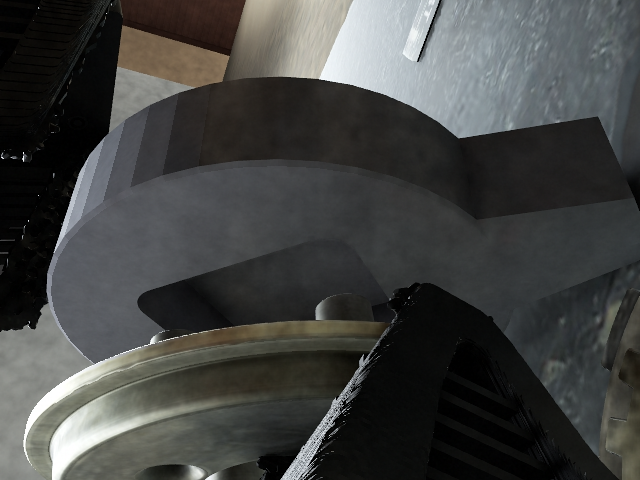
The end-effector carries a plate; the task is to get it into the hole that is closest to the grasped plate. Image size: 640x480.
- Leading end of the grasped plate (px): (284, 359)
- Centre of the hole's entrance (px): (284, 326)
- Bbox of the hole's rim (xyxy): [124, 230, 424, 393]
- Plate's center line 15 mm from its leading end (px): (287, 418)
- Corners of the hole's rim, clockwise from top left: (124, 298), (341, 230), (424, 351), (244, 393)
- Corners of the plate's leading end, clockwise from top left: (140, 334), (365, 287), (400, 380), (224, 413)
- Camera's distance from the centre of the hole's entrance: 15.8 cm
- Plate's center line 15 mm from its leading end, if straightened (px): (282, 417)
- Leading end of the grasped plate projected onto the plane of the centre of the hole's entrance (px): (284, 339)
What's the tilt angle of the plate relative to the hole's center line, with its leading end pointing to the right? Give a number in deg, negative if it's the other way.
-4.4
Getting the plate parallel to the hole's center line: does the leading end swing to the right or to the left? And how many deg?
Right, 4.4°
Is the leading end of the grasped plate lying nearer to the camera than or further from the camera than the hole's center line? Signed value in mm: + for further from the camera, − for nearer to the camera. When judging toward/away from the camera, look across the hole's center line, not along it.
6.2
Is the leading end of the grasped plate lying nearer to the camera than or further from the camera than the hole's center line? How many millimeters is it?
Further, 6.2 mm
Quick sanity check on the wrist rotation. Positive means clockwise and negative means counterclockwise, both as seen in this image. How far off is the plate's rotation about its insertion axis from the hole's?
10.5°
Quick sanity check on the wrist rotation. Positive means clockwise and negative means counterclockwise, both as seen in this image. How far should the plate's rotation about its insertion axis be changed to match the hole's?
-10.5°
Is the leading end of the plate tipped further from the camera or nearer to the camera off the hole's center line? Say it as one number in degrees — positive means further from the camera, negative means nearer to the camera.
-2.5
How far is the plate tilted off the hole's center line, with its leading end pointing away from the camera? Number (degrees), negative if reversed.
-2.5
